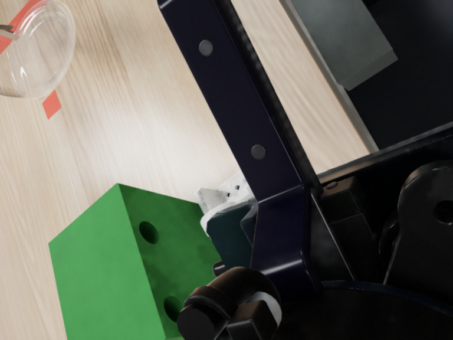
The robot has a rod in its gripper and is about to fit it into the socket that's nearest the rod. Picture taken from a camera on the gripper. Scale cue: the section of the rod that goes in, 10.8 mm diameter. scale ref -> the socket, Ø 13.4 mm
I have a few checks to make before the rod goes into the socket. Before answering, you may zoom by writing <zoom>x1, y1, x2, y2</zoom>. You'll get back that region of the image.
<zoom>140, 230, 250, 340</zoom>
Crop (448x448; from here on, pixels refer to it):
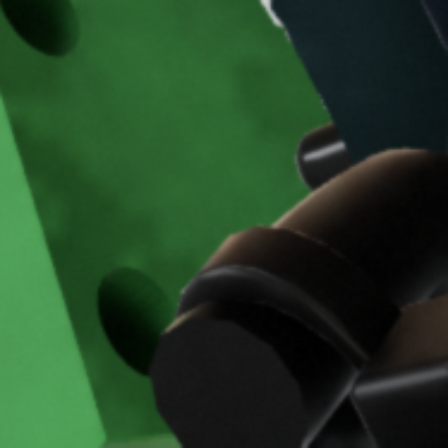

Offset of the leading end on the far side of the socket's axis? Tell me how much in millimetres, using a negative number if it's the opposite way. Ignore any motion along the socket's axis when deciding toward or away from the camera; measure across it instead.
2.9

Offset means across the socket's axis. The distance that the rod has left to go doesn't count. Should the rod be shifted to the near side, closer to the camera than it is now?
Yes
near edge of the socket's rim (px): (110, 343)
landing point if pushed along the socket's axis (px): (136, 283)
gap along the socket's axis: 27.1 mm
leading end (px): (305, 168)
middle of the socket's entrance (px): (141, 321)
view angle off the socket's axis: 53 deg

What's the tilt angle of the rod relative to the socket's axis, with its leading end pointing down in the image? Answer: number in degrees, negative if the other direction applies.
-13

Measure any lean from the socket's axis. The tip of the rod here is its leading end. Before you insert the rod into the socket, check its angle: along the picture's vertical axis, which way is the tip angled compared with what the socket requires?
Up
